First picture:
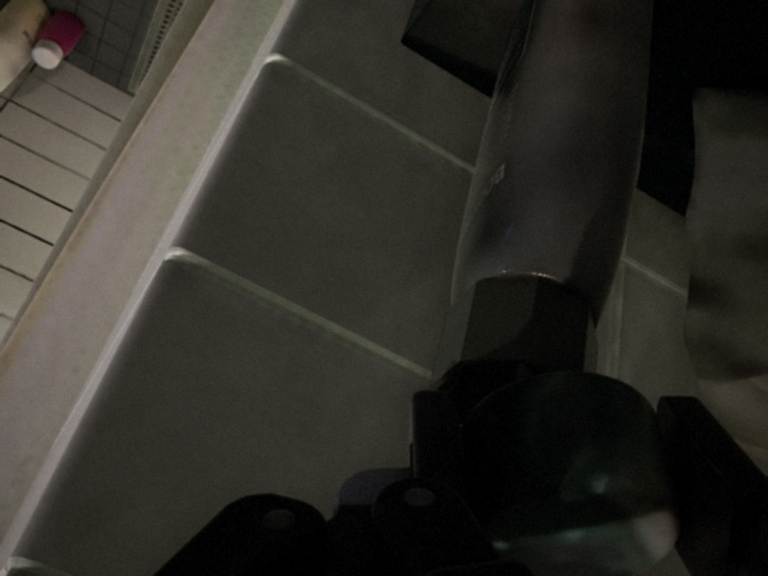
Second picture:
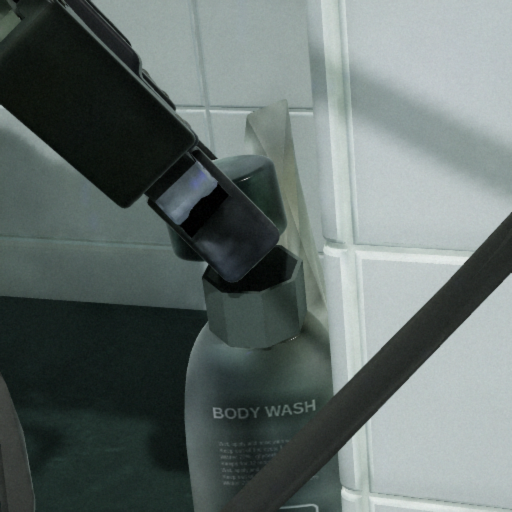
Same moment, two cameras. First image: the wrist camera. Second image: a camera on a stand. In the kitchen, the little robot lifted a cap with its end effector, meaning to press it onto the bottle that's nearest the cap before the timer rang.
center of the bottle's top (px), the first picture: [510, 405]
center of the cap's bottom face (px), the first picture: [555, 427]
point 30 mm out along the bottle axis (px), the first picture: [487, 553]
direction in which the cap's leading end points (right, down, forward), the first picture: [0.00, -0.72, 0.69]
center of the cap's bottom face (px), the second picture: [231, 242]
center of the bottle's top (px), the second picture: [252, 267]
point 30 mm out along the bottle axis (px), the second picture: [242, 180]
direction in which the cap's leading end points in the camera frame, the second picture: [0.22, 0.92, 0.31]
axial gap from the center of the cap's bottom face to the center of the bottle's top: 6 mm
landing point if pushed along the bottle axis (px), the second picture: [232, 257]
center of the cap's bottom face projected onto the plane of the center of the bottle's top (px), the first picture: [558, 402]
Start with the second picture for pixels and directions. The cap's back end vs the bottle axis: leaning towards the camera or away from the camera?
away
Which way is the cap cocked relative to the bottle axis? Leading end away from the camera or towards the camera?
towards
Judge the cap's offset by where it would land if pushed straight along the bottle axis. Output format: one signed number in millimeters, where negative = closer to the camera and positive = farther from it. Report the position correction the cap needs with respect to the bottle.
-8
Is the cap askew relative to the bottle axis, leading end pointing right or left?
right
